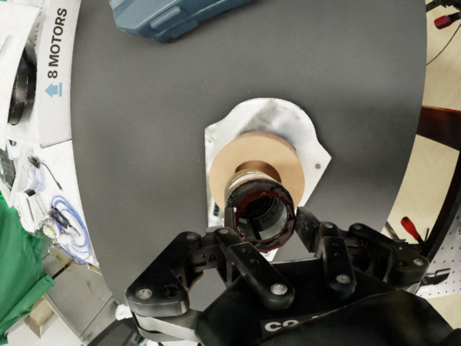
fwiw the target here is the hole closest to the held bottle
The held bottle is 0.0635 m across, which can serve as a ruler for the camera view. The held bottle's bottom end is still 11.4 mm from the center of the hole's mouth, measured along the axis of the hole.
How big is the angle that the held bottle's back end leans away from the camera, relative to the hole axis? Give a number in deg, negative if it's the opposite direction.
-16

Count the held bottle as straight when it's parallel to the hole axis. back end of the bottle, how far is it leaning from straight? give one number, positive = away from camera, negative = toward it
-16°

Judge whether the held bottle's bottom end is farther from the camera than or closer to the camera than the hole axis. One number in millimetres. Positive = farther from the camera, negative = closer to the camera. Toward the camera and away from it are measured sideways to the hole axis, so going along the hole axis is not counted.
8.6

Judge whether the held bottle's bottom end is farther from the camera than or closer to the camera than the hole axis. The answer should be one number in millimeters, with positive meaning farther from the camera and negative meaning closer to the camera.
8.6

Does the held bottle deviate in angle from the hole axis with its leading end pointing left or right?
Left

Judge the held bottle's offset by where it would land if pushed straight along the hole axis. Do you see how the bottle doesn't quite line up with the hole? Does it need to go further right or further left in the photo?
It needs to go further right.

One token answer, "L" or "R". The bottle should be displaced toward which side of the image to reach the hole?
R

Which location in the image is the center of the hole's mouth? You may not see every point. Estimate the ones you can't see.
x=255, y=185

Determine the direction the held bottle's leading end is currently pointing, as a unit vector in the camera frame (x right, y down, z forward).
[-0.03, -0.12, 0.99]

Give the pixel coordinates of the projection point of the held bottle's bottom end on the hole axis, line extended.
x=254, y=188

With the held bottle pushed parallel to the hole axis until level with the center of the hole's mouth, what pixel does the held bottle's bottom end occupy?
x=250, y=189
